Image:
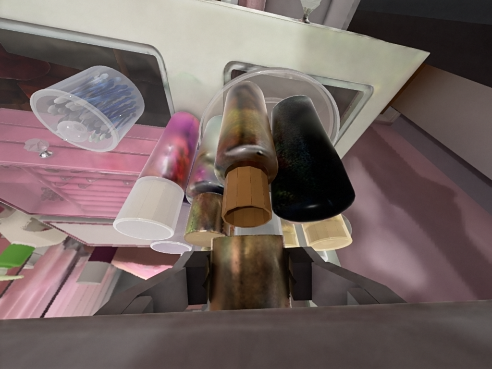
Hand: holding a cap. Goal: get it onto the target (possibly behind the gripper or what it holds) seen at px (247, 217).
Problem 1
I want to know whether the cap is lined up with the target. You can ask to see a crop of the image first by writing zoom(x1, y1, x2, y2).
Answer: zoom(130, 80, 350, 300)
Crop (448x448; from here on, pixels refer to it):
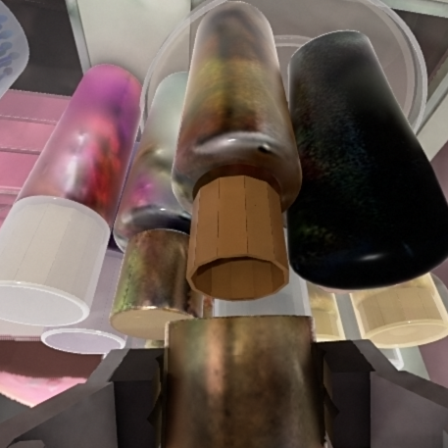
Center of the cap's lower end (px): (239, 320)
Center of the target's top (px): (238, 281)
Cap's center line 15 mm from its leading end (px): (242, 381)
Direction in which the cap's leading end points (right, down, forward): [-0.03, -0.93, 0.38]
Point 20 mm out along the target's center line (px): (240, 344)
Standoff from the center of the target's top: 16 mm
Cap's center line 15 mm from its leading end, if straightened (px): (241, 381)
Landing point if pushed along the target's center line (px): (238, 267)
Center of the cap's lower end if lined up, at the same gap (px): (240, 330)

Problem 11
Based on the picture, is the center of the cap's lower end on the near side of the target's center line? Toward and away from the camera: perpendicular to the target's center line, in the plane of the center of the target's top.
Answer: Yes

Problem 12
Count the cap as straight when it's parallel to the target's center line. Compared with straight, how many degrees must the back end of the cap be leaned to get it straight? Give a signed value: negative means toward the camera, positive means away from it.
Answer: -16.8°

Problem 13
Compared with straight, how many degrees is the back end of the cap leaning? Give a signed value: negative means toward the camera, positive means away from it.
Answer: +16.8°
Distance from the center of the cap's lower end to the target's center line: 9 mm
